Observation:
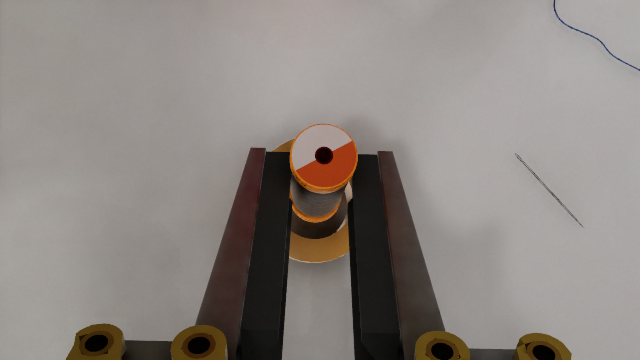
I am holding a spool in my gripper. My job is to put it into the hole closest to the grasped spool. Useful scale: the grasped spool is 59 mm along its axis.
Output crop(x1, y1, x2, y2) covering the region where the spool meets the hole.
crop(230, 120, 380, 270)
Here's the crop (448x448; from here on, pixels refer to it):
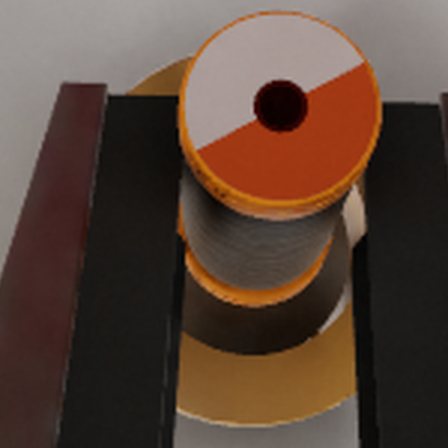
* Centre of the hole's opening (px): [249, 233]
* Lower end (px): [253, 231]
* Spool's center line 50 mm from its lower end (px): [275, 129]
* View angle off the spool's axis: 11°
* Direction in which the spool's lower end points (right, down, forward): [-0.05, 0.21, 0.98]

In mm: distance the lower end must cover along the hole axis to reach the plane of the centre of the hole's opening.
Hard to tell when looking along the axis: about 0 to 7 mm. A side view would settle it.
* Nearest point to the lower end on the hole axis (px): [251, 230]
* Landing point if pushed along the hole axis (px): [252, 234]

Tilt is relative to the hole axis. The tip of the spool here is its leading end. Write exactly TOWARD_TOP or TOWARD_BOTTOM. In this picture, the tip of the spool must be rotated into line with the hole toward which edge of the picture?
TOWARD_TOP

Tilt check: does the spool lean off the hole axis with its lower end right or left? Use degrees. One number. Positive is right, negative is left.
1
